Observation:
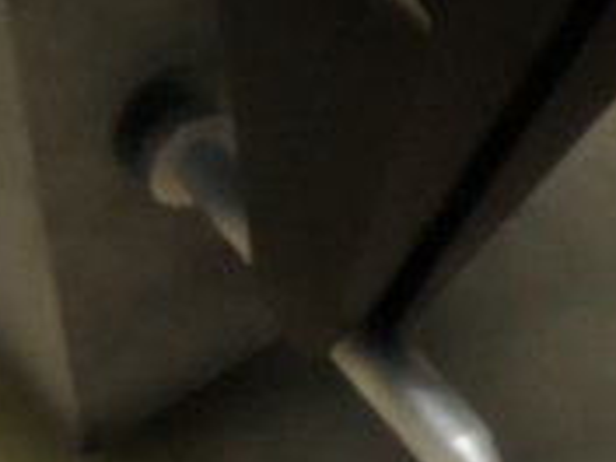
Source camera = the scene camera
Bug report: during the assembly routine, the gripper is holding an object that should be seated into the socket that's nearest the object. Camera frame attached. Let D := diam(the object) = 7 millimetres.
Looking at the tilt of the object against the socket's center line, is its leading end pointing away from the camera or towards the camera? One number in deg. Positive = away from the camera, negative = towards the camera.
+4

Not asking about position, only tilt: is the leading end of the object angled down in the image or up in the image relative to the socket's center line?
Up

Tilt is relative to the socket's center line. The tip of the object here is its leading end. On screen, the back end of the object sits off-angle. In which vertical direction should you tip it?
Up

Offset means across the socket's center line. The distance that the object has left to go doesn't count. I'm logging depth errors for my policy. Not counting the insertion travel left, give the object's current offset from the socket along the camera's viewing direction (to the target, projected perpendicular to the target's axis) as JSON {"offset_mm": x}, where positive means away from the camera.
{"offset_mm": -0.7}
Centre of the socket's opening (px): (162, 126)
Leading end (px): (176, 138)
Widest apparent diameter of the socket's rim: 122 px
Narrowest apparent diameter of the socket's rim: 77 px
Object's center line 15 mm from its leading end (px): (305, 277)
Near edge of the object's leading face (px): (148, 114)
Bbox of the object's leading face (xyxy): [130, 94, 221, 181]
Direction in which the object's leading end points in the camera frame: [-0.52, -0.71, 0.48]
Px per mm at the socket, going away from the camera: 9.5
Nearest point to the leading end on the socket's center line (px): (182, 142)
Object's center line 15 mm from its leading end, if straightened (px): (328, 268)
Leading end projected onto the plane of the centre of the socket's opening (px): (157, 122)
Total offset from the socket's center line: 0.7 mm
